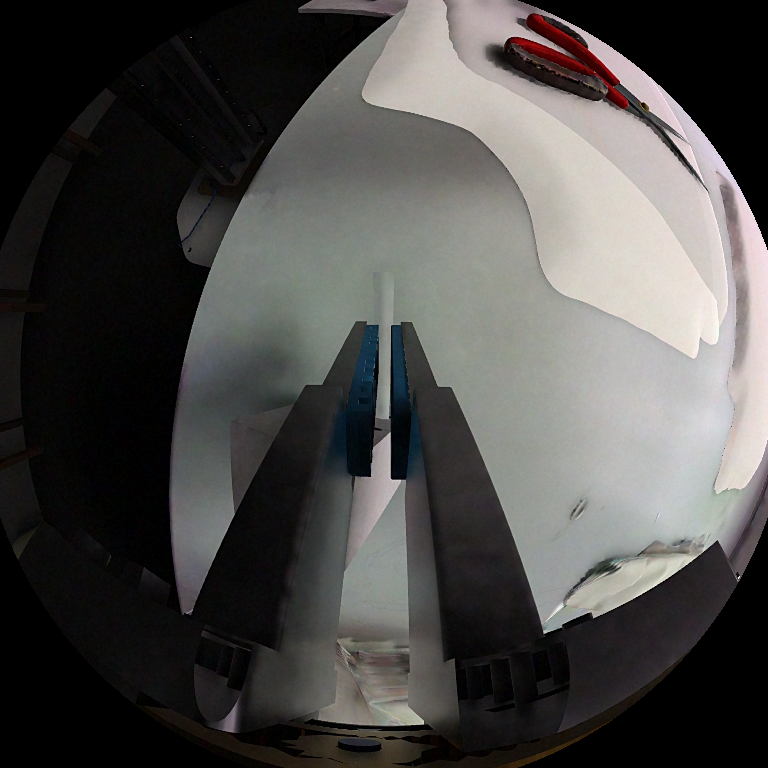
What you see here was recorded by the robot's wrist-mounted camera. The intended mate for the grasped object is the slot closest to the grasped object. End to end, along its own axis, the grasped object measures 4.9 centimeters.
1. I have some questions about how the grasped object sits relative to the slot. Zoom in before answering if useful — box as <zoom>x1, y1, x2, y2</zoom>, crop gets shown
<zoom>290, 320, 430, 460</zoom>
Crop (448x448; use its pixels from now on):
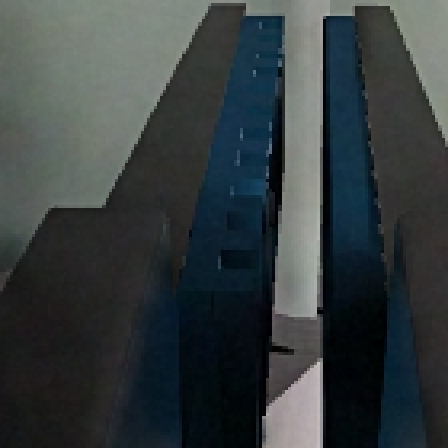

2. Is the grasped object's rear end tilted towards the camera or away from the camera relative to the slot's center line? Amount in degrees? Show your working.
If it were straight, the grasped object would be seen about 75° from end-on
It's seen about 67° from end-on
Its rear end leans 75 - 67 = 8° towards the camera, so its leading end points away from the camera
Final answer: towards, 8°

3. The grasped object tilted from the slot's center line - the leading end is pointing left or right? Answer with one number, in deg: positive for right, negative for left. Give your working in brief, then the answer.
Leading end at (294, 314)
30 mm back along its center line: (295, 33)
If it were straight, that would be at (336, 35)
The difference has a component of 41.0 px left
At about 9.87 px/mm, that's 41.0 / 9.87 = 4.2 mm
Its rear end leans asin(4.2 / 30) = 8° that way, so its leading end points right
Final answer: 8
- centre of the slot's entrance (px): (254, 345)
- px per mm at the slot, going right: 9.1
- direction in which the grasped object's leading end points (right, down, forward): [-0.01, 0.96, 0.28]
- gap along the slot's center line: 4.3 mm
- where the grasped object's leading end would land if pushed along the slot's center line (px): (288, 352)
